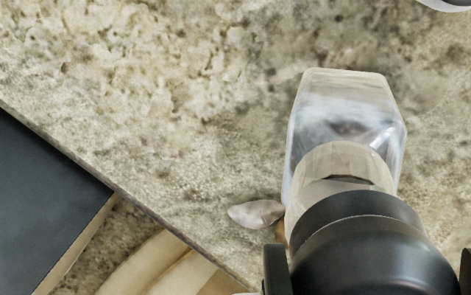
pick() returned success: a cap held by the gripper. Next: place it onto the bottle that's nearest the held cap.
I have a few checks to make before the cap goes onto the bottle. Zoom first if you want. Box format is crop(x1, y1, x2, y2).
crop(221, 45, 471, 295)
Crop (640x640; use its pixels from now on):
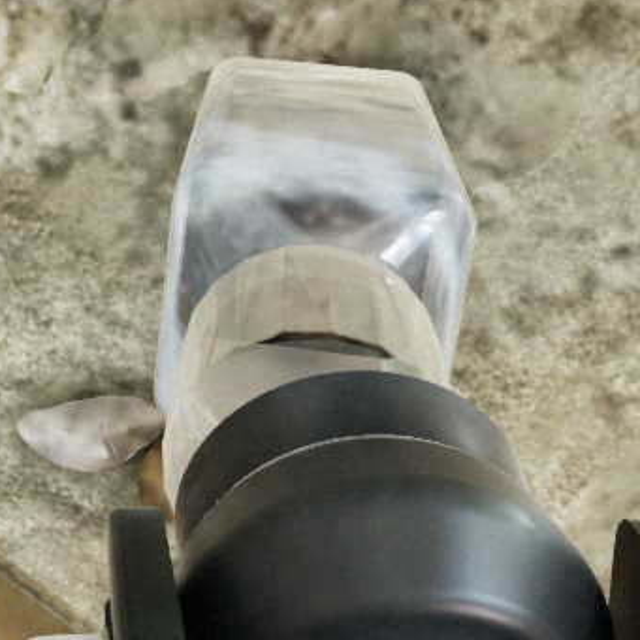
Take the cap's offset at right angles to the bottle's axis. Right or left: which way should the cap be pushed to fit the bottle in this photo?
It should be pushed to the left.
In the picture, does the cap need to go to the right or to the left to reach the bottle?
It needs to go to the left.
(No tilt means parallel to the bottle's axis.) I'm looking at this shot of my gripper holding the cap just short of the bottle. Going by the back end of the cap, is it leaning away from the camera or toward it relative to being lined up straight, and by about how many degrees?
Away from the camera, 9°
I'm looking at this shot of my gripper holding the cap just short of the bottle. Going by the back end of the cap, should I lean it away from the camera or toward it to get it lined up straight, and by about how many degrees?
Toward the camera, 9°
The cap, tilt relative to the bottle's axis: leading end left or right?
Left
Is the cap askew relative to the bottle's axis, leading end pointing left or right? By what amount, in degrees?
7° left
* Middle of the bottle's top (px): (310, 474)
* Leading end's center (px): (347, 516)
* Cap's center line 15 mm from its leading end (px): (365, 590)
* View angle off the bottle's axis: 28°
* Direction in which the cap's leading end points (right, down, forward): [0.05, -0.46, 0.89]
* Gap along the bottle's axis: 12 mm
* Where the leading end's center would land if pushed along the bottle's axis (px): (344, 475)
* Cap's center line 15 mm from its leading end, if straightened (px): (351, 576)
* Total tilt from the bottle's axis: 11°
